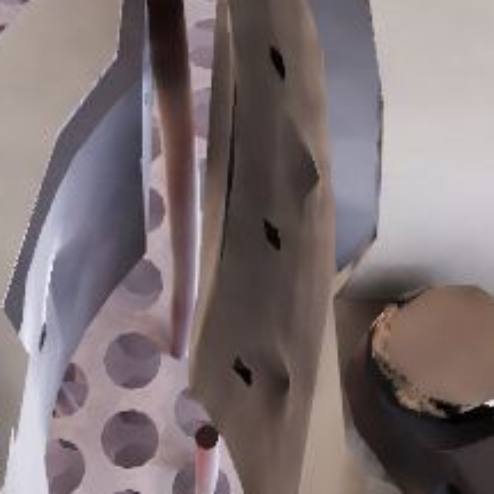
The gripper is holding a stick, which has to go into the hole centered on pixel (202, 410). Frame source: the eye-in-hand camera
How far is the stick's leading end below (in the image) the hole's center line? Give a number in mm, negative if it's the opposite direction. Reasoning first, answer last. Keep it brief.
Bottom at (179, 350), hole at (202, 410)
Gap along the axis ≈ 0.8 mm
Pushed straight in, it lands at (179, 351)
Its miss has a component of 59.4 px toward the top of the picture
Scale that way ≈ 7.19 px/mm
Offset = 59.4 / 7.19 = 8.3 mm
Answer: -8.3
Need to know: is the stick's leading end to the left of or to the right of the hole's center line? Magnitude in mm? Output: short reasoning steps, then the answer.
Bottom at (179, 350), hole at (202, 410)
Gap along the axis ≈ 0.8 mm
Pushed straight in, it lands at (179, 351)
Its miss has a component of 23.5 px to the left
Scale that way ≈ 7.18 px/mm
Offset = 23.5 / 7.18 = 3.3 mm
Answer: 3.3 mm left
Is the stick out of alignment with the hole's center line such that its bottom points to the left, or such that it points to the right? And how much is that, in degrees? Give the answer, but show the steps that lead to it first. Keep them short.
Bottom at (179, 350)
50 mm back along its center line: (173, 245)
If it were straight, that would be at (179, 271)
The difference has a component of 6.4 px to the left
At about 9.1 px/mm, that's 6.4 / 9.1 = 0.7 mm
Its back end leans asin(0.7 / 50) = 1° that way, so its bottom points to the right
Answer: 1° right
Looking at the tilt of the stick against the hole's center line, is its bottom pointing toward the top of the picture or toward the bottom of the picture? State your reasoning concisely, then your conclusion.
Bottom at (179, 350)
50 mm back along its center line: (173, 245)
If it were straight, that would be at (179, 271)
The difference has a component of 26.3 px toward the top of the picture
At about 8.9 px/mm, that's 26.3 / 8.9 = 3.0 mm
Its back end leans asin(3.0 / 50) = 3° that way, so its bottom points toward the bottom of the picture
Answer: Down
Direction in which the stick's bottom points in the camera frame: [0.01, 0.36, 0.93]
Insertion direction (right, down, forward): [-0.01, 0.31, 0.95]
